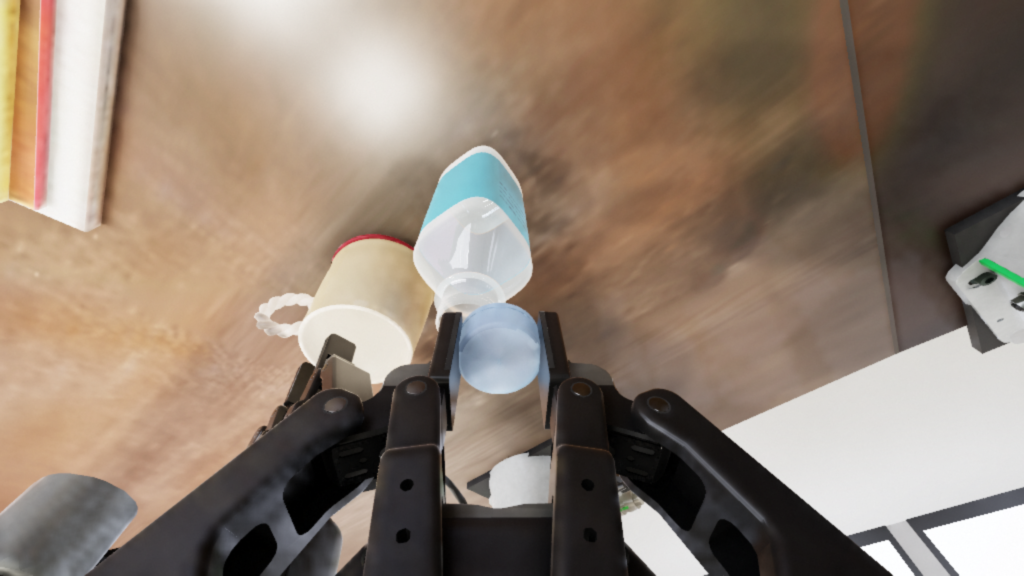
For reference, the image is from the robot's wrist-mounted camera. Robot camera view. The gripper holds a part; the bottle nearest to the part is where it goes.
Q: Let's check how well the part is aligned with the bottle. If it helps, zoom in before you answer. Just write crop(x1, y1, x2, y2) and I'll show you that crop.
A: crop(370, 210, 580, 420)
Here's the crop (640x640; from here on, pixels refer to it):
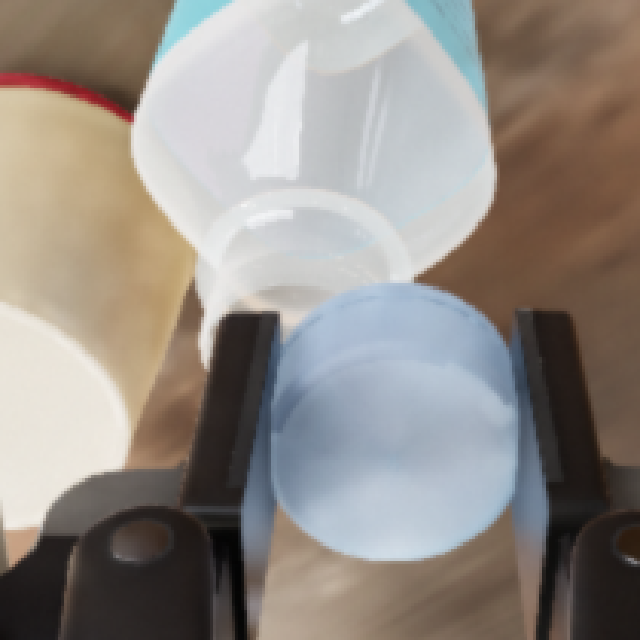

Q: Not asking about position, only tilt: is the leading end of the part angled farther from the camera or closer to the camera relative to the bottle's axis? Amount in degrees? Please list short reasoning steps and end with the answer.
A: If it were straight, the part would be seen about 44° from end-on
It's seen about 31° from end-on
Its back end leans 44 - 31 = 13° closer to the camera, so its leading end points farther from the camera
Answer: Farther, 13 degrees

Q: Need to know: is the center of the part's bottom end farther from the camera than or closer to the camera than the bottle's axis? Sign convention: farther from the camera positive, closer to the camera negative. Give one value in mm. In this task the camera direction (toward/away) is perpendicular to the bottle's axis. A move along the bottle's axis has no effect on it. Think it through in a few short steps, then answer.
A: Leading end at x=394, y=389, bottle at x=298, y=354
Gap along the axis ≈ 11.3 mm
Pushed straight on, it lands at x=394, y=331
Its miss has a component of 26.8 px closer to the camera
Scale that way ≈ 5.54 px/mm
Offset = 26.8 / 5.54 = 4.8 mm
Answer: -4.8

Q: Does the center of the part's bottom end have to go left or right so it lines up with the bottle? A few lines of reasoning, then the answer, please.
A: Leading end at x=394, y=389, bottle at x=298, y=354
Gap along the axis ≈ 11.3 mm
Pushed straight on, it lands at x=394, y=331
Its miss has a component of 94.5 px right
Scale that way ≈ 7.37 px/mm
Offset = 94.5 / 7.37 = 12.8 mm
Answer: Left

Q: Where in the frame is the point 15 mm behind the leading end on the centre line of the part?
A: x=394, y=457

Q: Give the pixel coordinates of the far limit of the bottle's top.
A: x=297, y=424

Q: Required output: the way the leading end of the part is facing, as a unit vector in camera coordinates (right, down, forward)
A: [-0.04, -0.40, 0.92]

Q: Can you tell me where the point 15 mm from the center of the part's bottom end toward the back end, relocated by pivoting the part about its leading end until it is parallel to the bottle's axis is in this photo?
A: x=394, y=479
